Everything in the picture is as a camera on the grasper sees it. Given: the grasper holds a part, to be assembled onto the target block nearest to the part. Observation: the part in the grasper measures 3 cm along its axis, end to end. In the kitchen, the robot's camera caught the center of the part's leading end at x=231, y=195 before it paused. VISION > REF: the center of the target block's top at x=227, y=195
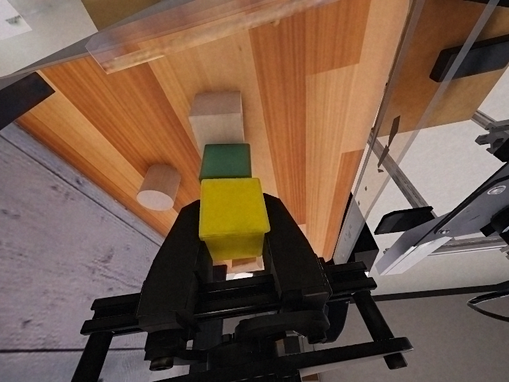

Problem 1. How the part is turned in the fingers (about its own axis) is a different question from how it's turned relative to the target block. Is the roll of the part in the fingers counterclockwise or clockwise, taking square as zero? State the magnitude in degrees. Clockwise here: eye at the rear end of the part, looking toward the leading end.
5° clockwise
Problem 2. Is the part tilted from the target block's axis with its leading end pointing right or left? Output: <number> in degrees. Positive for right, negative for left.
-5
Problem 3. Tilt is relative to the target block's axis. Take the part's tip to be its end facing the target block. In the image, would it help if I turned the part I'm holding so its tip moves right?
Yes
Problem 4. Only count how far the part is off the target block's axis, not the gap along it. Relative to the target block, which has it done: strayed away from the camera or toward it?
toward
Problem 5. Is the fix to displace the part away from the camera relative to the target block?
Yes
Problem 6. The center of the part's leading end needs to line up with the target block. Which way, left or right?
Left
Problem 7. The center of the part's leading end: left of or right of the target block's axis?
Right
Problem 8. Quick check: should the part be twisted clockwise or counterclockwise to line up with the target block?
counterclockwise
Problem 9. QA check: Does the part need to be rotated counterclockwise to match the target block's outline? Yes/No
Yes
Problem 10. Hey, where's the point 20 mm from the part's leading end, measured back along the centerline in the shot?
x=233, y=227
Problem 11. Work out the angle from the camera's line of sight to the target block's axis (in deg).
52
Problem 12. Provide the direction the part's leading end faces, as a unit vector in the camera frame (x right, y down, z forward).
[-0.14, -0.76, 0.63]
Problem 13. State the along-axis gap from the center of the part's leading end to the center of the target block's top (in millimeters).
3.2
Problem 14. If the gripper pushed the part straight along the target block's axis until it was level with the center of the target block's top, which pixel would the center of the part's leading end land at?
x=231, y=190
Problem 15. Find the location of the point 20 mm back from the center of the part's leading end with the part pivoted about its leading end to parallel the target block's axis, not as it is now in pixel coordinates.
x=229, y=227
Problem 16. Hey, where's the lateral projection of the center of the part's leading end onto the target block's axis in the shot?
x=227, y=199
